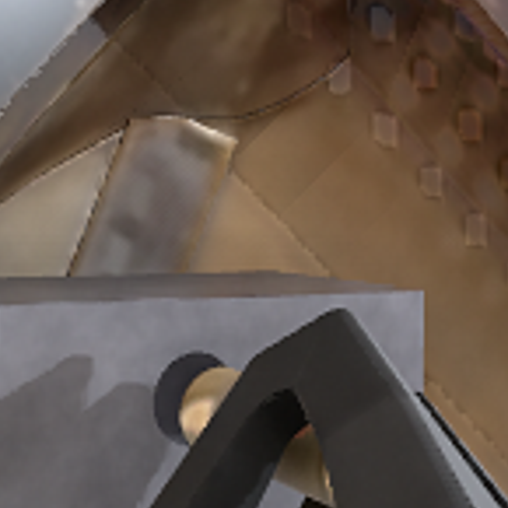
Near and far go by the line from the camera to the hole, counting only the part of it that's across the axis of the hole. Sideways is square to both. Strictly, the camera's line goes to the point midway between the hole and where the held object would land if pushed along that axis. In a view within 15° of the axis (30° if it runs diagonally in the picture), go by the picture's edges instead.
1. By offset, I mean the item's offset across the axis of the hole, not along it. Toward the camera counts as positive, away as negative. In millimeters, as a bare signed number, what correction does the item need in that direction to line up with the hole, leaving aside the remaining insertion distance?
-4.4
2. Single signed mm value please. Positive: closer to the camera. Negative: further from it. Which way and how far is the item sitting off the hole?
4.4
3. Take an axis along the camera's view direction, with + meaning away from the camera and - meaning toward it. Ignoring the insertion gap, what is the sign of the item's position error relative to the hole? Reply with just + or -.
-
